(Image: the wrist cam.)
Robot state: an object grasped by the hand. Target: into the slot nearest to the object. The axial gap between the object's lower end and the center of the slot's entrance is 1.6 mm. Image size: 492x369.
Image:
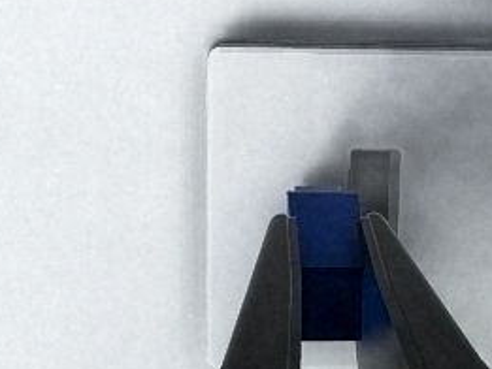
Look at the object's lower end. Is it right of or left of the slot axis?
Left

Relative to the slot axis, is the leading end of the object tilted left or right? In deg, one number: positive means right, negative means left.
-0.2
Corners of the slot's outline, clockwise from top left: (349, 149), (401, 149), (396, 276), (346, 277)
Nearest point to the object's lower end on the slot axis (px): (374, 216)
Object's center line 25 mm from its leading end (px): (329, 302)
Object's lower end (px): (315, 245)
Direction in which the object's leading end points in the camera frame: [-0.05, -0.03, 1.00]

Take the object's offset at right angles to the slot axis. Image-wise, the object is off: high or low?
Low

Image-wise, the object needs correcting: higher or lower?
Higher
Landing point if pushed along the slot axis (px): (314, 242)
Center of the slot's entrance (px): (373, 214)
